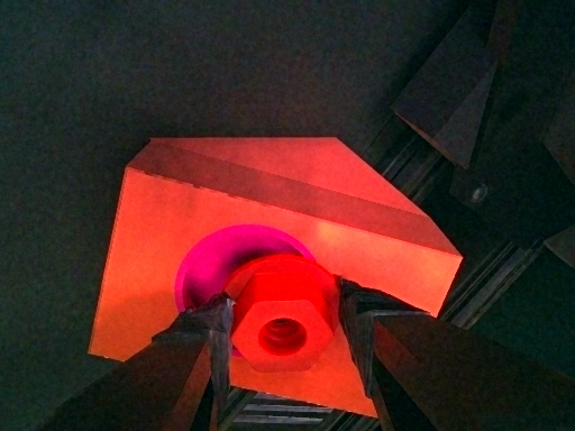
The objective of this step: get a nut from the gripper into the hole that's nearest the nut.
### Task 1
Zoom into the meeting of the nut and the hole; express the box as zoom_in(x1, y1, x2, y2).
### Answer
zoom_in(110, 81, 460, 431)
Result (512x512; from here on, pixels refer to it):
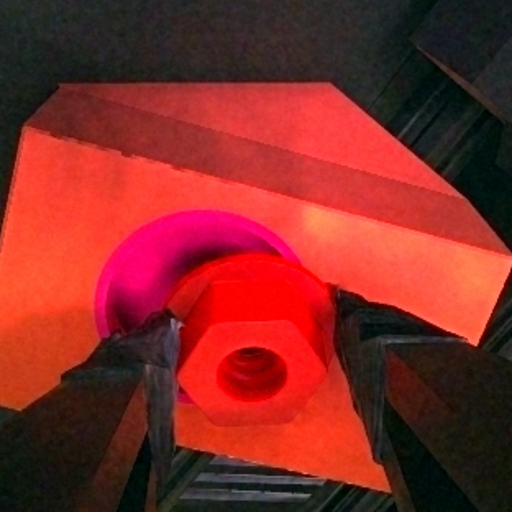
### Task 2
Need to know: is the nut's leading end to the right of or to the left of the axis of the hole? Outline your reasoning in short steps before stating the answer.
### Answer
Leading end at (248, 327), hole at (204, 311)
Gap along the axis ≈ 3.5 mm
Pushed straight in, it lands at (248, 318)
Its miss has a component of 44.2 px to the right
Scale that way ≈ 5.13 px/mm
Offset = 44.2 / 5.13 = 8.6 mm
=> right
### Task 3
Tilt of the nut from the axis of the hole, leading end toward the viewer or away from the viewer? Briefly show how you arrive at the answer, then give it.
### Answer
Leading end at (248, 327)
10 mm back along its center line: (251, 362)
If it were straight, that would be at (250, 355)
The difference has a component of 7.3 px away from the viewer
At about 4.84 px/mm, that's 7.3 / 4.84 = 1.5 mm
Its back end leans asin(1.5 / 10) = 9° that way, so its leading end points toward the viewer
=> toward
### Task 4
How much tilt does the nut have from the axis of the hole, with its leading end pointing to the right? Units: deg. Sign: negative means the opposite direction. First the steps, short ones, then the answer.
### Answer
Leading end at (248, 327)
10 mm back along its center line: (251, 362)
If it were straight, that would be at (250, 355)
The difference has a component of 1.2 px to the right
At about 5.56 px/mm, that's 1.2 / 5.56 = 0.2 mm
Its back end leans asin(0.2 / 10) = 1° that way, so its leading end points to the left
=> -1
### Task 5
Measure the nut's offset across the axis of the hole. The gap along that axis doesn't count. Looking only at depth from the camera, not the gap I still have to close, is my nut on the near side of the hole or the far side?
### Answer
It's on the far side.
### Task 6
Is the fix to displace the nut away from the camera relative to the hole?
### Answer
No
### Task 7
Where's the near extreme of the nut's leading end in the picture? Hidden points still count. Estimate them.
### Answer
(251, 251)
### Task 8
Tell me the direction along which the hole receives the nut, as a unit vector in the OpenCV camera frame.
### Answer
[-0.04, -0.34, 0.94]
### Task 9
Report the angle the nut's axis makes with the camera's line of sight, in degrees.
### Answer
38°
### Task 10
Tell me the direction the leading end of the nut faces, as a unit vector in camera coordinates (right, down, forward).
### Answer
[-0.05, -0.48, 0.88]
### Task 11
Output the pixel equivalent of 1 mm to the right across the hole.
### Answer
5.2
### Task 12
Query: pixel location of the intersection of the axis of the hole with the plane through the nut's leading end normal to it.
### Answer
(203, 320)
